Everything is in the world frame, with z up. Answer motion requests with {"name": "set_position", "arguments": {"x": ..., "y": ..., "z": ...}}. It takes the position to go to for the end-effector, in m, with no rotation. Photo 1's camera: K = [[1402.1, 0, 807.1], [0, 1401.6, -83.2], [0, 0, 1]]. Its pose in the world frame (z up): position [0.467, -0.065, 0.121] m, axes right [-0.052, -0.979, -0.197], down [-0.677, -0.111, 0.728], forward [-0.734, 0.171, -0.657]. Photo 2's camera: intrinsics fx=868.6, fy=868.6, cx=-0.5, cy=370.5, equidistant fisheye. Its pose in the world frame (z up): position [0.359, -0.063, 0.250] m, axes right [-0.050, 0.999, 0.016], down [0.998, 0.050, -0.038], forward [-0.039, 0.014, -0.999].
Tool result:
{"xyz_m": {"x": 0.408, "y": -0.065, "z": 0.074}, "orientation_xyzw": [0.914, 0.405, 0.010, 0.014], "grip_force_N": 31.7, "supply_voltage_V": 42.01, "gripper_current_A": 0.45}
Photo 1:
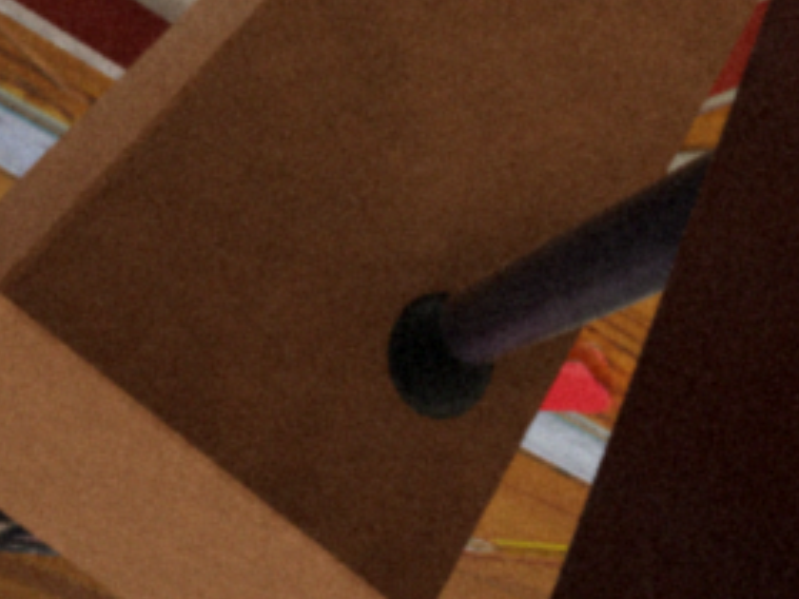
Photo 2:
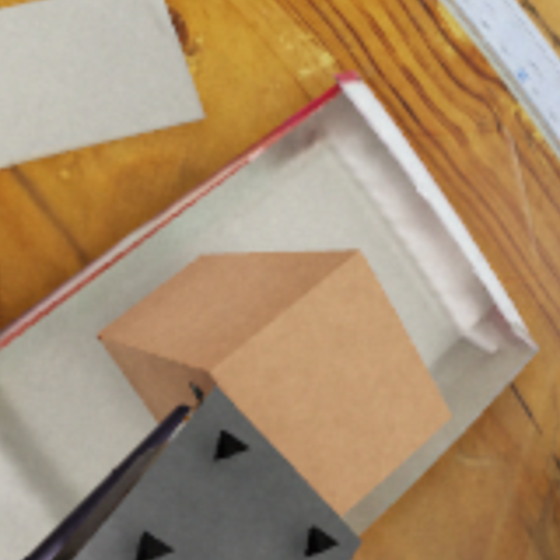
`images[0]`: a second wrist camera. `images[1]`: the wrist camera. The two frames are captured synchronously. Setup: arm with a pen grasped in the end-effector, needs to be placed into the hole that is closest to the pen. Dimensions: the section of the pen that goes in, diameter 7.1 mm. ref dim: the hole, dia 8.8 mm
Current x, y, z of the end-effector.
{"x": 0.408, "y": -0.065, "z": 0.074}
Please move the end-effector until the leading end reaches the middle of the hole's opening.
{"name": "set_position", "arguments": {"x": 0.406, "y": -0.063, "z": 0.076}}
